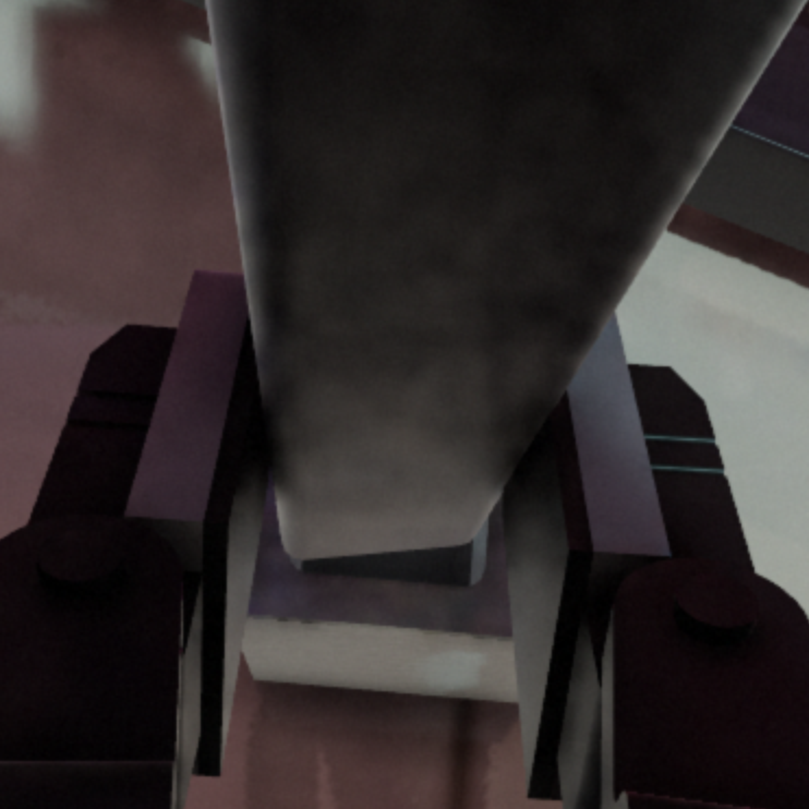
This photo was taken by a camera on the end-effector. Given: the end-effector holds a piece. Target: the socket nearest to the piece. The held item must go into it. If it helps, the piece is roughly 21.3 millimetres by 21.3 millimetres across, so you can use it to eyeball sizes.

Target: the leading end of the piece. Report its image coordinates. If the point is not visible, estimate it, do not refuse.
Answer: (373, 456)

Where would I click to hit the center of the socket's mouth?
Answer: (393, 484)

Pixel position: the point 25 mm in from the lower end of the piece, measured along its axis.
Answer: (381, 403)

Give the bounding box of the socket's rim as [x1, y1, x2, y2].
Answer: [286, 384, 497, 588]

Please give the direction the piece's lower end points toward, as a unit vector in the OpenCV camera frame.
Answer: [-0.06, 0.24, 0.97]

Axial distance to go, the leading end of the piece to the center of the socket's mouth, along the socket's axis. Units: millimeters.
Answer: Can't tell exactly when looking along the axis: about 3 to 22 mm. A side view would help.

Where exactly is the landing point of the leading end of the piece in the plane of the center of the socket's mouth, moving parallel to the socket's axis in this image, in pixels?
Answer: (372, 480)

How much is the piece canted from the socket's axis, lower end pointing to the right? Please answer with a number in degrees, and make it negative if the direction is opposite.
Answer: -1

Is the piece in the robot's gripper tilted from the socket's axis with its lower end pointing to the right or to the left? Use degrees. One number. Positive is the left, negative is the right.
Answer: 1

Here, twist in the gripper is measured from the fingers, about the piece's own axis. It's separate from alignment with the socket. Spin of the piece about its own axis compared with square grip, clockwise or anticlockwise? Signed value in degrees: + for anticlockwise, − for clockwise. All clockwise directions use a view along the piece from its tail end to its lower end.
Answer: 9

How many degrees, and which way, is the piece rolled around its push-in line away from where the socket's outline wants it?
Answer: 11° counterclockwise.

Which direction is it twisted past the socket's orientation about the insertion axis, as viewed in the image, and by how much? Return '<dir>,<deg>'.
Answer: counterclockwise,11

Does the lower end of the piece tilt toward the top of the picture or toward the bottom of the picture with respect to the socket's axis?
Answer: up

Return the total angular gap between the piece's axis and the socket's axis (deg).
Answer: 5°
